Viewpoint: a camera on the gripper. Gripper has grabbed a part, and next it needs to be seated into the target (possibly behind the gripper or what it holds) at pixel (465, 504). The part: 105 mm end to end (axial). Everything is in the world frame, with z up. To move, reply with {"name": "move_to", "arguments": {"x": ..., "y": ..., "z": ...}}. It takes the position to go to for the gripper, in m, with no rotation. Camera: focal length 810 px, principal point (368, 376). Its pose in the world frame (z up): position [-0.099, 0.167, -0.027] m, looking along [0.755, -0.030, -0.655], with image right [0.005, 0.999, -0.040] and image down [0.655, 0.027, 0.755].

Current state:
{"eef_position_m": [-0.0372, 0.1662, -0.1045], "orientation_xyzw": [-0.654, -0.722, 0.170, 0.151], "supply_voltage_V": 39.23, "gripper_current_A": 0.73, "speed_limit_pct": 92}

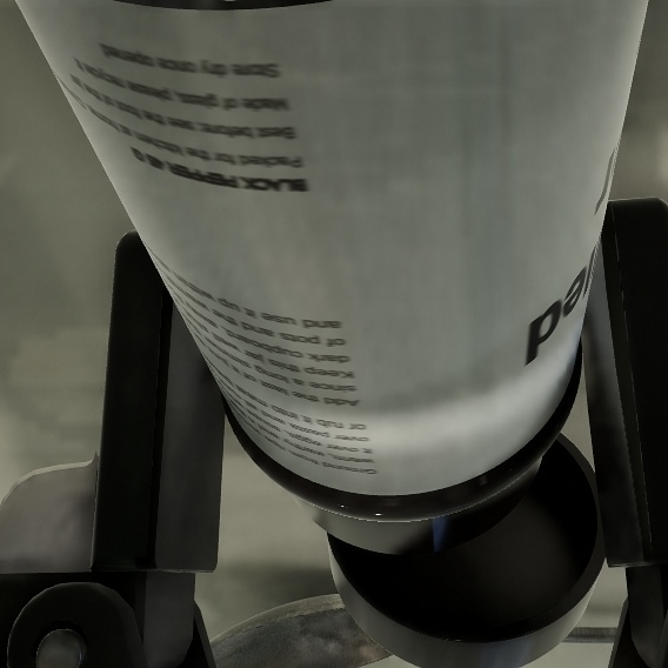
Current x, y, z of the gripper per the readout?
[-0.0372, 0.1662, -0.1045]

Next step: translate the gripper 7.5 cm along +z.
{"name": "move_to", "arguments": {"x": -0.0372, "y": 0.1662, "z": -0.0295}}
